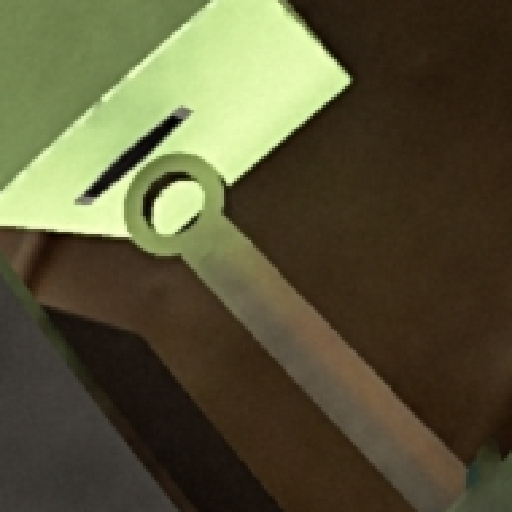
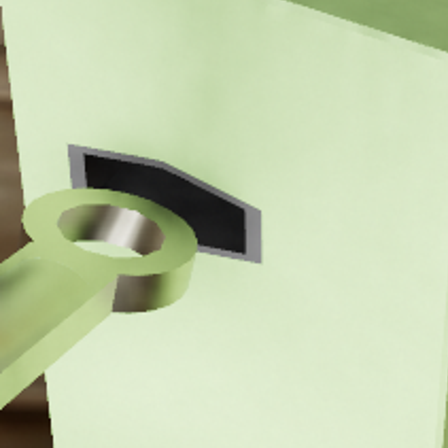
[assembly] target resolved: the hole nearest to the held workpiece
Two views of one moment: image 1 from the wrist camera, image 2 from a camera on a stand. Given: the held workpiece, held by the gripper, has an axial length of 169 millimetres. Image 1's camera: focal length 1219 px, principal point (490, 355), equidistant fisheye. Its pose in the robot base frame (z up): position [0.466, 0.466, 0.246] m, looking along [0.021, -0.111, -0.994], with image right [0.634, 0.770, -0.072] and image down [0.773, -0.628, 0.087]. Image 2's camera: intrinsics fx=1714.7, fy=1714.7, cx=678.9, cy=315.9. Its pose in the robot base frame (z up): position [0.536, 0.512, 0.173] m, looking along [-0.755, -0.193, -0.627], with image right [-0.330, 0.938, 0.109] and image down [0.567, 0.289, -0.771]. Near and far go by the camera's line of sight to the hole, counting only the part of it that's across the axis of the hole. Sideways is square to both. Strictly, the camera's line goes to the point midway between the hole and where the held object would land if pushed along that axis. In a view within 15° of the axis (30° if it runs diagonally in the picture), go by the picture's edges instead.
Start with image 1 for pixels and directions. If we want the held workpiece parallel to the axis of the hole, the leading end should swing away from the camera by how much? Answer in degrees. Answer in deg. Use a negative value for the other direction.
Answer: -14
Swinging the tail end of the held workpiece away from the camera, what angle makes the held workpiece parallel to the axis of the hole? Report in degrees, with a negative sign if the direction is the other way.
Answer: 14
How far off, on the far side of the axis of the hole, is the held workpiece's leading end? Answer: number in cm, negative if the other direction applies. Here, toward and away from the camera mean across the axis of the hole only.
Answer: 0.0
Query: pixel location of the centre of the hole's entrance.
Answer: (133, 157)
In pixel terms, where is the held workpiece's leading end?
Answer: (146, 173)
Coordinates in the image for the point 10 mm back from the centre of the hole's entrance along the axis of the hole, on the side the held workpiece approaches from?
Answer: (170, 204)
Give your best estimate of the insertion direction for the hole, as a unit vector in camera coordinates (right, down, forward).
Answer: [-0.63, -0.77, -0.02]
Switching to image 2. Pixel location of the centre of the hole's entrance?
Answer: (164, 204)
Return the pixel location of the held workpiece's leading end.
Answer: (146, 218)
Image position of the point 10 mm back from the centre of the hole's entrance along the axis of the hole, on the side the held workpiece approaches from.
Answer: (110, 254)
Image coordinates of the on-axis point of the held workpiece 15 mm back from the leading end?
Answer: (75, 275)
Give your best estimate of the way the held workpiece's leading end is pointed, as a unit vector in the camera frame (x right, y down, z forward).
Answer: [0.18, -0.41, 0.89]
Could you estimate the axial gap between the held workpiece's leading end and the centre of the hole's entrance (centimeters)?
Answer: 0.4
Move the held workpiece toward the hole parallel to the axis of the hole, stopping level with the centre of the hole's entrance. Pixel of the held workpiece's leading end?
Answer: (165, 201)
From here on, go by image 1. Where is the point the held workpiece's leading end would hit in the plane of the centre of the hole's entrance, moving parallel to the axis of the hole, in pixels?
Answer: (133, 156)
